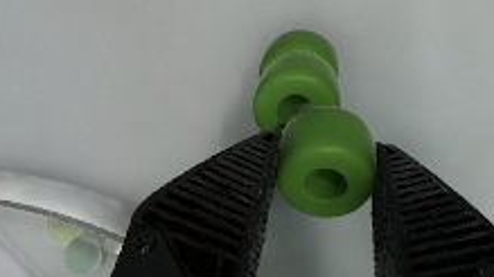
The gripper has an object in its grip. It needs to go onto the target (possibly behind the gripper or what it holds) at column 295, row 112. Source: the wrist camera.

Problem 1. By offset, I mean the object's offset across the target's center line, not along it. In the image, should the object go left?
Yes
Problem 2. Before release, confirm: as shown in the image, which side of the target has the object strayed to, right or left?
Right
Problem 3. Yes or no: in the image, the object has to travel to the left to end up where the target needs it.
Yes
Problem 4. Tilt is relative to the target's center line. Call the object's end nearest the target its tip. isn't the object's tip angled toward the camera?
yes
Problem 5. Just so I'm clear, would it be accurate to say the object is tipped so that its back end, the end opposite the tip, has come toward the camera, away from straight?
No
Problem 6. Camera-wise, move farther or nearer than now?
Nearer
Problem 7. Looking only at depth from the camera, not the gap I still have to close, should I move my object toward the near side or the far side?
Toward the near side.
